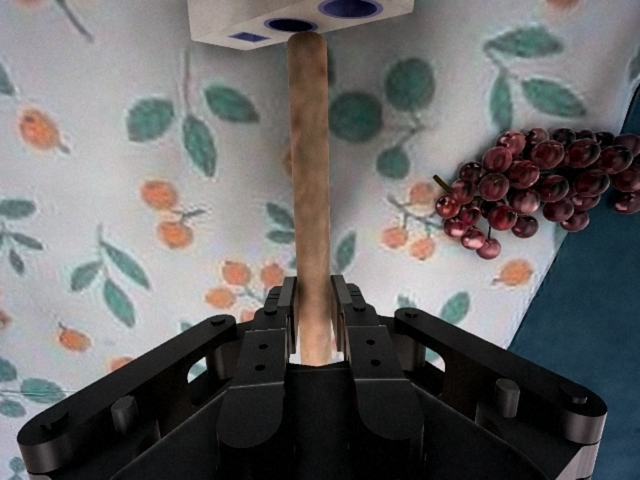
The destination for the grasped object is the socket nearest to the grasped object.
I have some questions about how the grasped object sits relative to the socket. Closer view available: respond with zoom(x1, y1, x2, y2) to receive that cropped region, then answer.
zoom(230, 10, 430, 210)
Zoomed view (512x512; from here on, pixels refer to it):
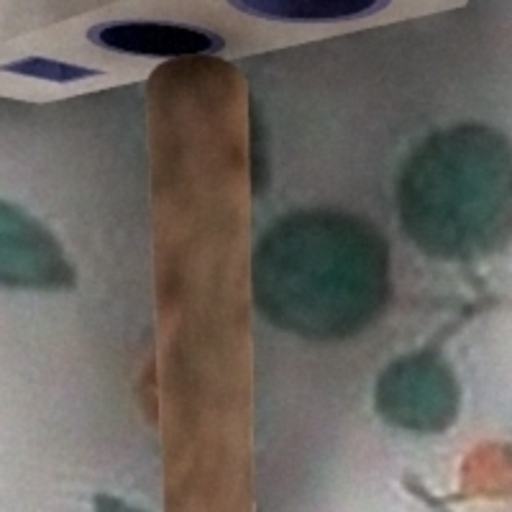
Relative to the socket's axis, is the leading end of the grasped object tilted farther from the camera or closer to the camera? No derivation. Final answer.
farther
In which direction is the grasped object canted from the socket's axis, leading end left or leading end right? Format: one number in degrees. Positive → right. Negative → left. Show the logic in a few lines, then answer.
Leading end at (195, 61)
50 mm back along its center line: (205, 376)
If it were straight, that would be at (190, 374)
The difference has a component of 13.7 px right
At about 5.41 px/mm, that's 13.7 / 5.41 = 2.5 mm
Its rear end leans asin(2.5 / 50) = 3° that way, so its leading end points left
So: -3
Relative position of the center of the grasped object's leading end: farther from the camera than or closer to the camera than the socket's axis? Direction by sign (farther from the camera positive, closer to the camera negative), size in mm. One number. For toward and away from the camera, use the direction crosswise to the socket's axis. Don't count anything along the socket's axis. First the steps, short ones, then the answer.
Leading end at (195, 61), socket at (156, 40)
Gap along the axis ≈ 2.1 mm
Pushed straight in, it lands at (195, 46)
Its miss has a component of 3.2 px farther from the camera
Scale that way ≈ 1.69 px/mm
Offset = 3.2 / 1.69 = 1.9 mm
So: 1.9
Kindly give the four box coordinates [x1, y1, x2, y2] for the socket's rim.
[99, 23, 212, 55]
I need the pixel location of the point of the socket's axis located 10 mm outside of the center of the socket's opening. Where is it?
(156, 112)
